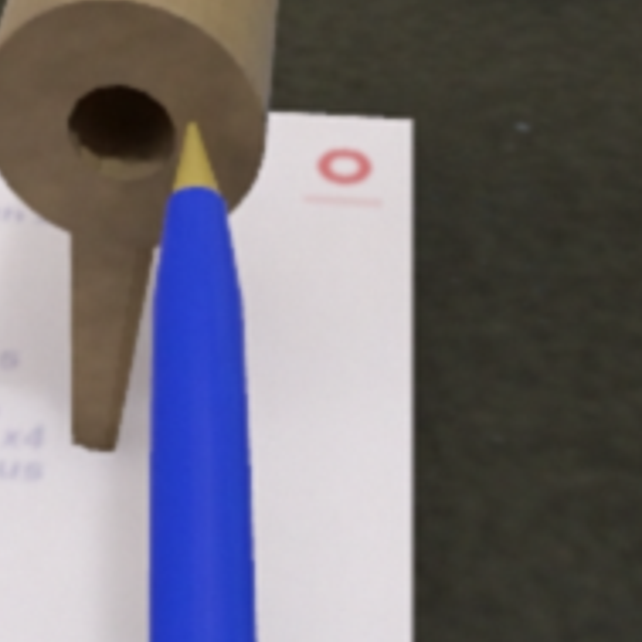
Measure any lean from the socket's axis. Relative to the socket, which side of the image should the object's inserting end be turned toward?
Right
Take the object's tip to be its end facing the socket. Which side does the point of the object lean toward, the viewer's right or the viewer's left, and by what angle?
The viewer's left, 7.3°
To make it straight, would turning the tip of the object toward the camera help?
No
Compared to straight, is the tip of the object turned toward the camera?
Yes
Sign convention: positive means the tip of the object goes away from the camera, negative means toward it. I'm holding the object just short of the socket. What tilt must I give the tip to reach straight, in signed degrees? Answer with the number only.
11.9
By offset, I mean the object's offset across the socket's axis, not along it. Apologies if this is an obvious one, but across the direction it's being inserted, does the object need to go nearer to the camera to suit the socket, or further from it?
further
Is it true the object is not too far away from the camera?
Yes
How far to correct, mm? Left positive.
6.9 mm
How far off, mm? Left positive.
-6.9 mm
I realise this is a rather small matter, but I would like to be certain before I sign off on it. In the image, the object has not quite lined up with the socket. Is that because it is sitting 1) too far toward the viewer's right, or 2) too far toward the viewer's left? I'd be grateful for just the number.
1
